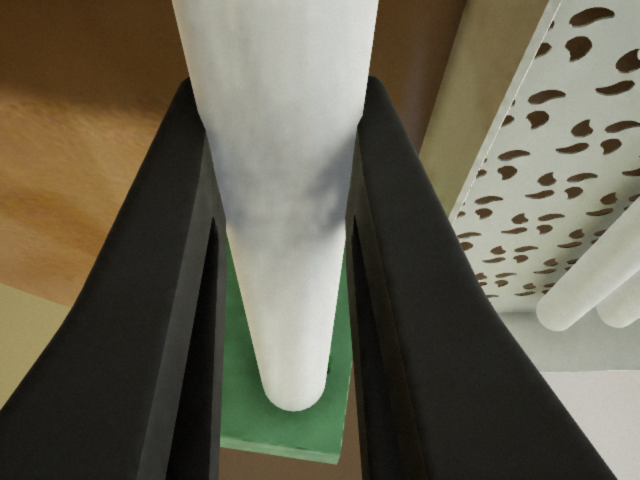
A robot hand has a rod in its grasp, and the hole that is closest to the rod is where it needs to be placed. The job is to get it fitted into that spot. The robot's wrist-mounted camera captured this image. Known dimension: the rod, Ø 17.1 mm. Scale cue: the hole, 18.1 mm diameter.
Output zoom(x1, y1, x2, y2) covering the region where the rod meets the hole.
zoom(230, 260, 440, 470)
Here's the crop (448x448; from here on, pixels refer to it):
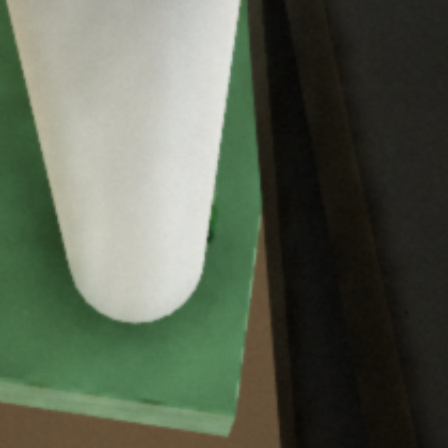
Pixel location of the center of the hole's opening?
[148, 209]
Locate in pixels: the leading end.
[136, 254]
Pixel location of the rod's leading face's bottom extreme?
[135, 323]
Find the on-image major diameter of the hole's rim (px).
139 px
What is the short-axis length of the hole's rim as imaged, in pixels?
136 px
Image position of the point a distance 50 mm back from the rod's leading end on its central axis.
[131, 137]
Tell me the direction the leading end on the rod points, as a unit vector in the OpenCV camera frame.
[-0.02, 0.41, 0.91]
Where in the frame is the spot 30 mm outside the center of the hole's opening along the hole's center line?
[145, 146]
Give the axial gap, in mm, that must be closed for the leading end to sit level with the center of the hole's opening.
Unclear when looking along the axis: probably 0 to 21 mm. A look from the side would help.
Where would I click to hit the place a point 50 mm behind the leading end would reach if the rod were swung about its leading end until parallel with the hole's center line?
[125, 146]
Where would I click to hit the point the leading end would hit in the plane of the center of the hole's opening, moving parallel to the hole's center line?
[137, 261]
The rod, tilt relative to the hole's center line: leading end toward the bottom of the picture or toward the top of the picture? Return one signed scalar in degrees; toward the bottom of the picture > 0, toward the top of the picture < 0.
1
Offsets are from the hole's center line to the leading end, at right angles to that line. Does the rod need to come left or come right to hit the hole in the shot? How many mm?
Right, 1 mm
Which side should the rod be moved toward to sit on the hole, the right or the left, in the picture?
right
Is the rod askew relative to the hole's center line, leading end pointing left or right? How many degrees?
Left, 1°
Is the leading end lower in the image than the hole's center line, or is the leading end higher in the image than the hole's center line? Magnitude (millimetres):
Lower, 7 mm
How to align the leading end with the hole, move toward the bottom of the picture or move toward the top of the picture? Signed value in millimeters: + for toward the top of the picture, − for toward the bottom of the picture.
7
